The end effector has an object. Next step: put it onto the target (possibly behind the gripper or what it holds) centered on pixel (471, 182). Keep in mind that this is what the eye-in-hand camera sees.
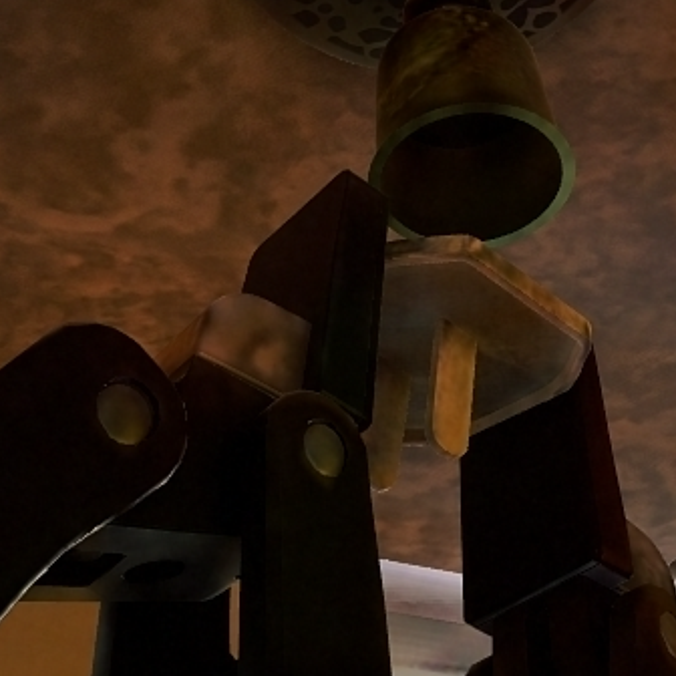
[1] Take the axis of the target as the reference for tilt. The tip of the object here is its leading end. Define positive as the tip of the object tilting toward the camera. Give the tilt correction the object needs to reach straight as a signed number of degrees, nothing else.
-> 2.1
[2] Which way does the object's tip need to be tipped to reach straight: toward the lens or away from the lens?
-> Toward the lens, by 2.1°.
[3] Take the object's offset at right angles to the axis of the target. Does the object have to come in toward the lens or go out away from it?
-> in
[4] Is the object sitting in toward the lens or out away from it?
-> out
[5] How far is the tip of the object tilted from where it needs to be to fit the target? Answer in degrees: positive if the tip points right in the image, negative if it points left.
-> +9.5°
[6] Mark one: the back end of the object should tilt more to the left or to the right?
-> right
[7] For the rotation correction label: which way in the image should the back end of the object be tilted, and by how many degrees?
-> Right, 9.5°
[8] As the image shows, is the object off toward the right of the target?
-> No
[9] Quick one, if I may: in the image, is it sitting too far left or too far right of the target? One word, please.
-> left
